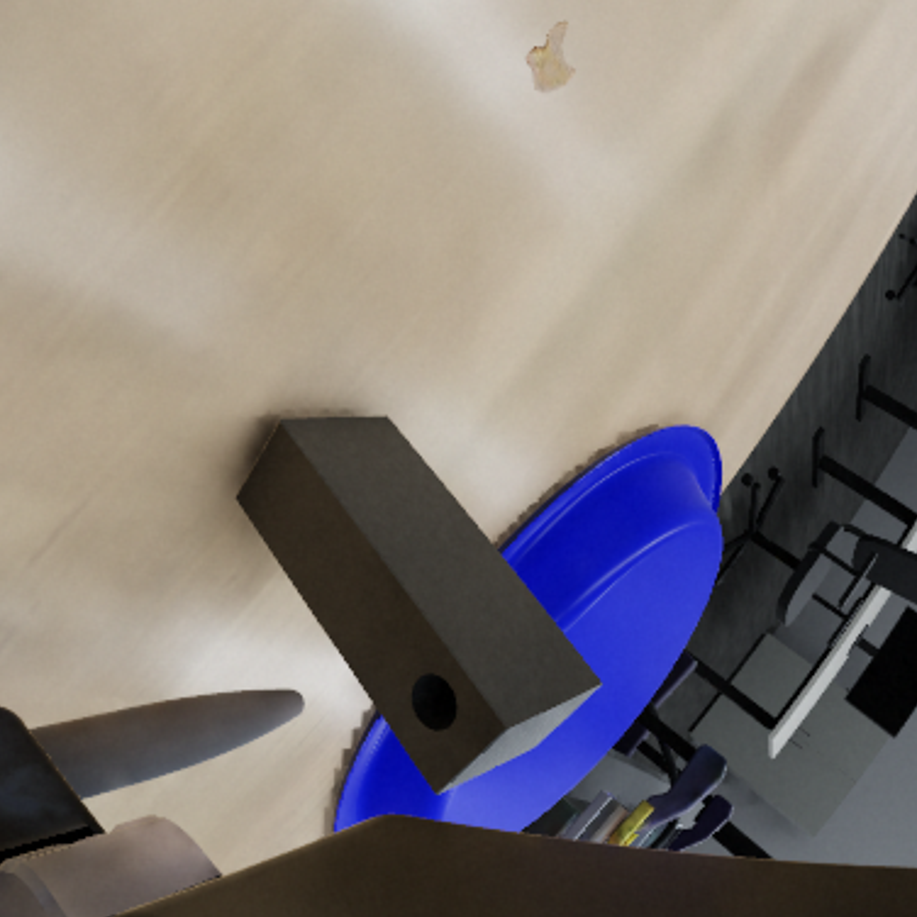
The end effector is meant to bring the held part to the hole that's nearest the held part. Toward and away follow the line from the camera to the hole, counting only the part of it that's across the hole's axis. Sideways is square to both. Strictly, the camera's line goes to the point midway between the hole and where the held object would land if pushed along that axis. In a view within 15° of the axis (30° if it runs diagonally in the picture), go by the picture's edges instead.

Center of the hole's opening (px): (433, 702)
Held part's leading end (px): (296, 701)
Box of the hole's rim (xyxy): [411, 673, 457, 730]
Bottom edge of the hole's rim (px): (443, 730)
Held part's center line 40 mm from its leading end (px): (99, 755)
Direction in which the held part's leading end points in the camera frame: [0.66, 0.00, 0.76]
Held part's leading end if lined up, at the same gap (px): (340, 736)
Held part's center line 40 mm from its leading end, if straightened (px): (73, 762)
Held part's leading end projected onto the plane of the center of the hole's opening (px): (390, 673)
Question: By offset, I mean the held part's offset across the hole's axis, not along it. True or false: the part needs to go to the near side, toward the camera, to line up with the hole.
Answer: True
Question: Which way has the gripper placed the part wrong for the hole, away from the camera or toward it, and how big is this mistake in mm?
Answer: Away from the camera, 7.4 mm.
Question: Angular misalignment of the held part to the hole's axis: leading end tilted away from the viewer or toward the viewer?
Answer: Away
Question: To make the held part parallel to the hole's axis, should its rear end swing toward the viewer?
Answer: No
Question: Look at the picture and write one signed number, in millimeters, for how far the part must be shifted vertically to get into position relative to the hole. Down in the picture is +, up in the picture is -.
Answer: +7.2 mm
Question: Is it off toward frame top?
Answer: Yes
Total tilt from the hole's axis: 10°
